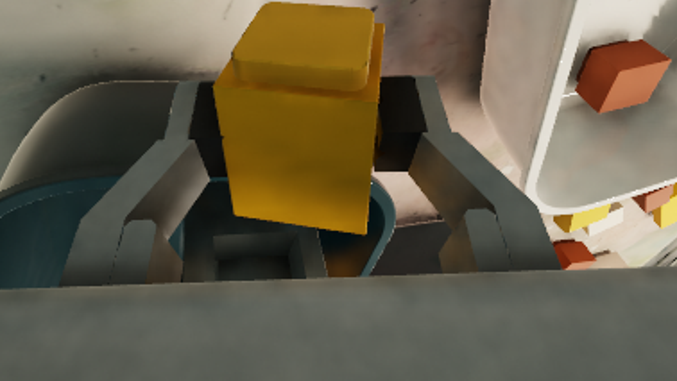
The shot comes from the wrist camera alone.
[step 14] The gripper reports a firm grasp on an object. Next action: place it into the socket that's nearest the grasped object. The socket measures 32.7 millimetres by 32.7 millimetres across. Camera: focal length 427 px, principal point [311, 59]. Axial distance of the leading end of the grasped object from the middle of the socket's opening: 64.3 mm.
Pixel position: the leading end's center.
[310, 174]

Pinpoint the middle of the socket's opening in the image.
[261, 275]

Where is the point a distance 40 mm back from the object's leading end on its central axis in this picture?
[308, 43]

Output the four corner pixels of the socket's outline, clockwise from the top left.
[213, 235], [297, 231], [314, 318], [216, 330]

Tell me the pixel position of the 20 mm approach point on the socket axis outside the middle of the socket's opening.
[271, 244]

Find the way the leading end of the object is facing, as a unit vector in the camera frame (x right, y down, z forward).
[0.01, 0.85, 0.53]

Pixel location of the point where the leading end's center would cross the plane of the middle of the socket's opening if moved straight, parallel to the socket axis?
[267, 293]

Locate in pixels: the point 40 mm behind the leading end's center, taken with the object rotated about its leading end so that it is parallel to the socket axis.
[354, 52]

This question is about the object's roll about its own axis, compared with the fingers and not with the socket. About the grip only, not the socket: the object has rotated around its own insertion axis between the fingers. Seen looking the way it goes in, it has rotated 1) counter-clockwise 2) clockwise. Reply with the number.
2

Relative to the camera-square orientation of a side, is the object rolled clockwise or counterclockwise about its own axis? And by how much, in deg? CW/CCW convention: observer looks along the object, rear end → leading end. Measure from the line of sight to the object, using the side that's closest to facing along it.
clockwise, 11°

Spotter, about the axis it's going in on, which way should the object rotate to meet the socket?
Counterclockwise

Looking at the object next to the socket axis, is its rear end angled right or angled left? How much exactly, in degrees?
left, 15°

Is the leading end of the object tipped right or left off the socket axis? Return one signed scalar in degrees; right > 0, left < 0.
+15

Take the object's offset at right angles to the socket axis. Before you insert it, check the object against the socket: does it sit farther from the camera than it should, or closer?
Closer
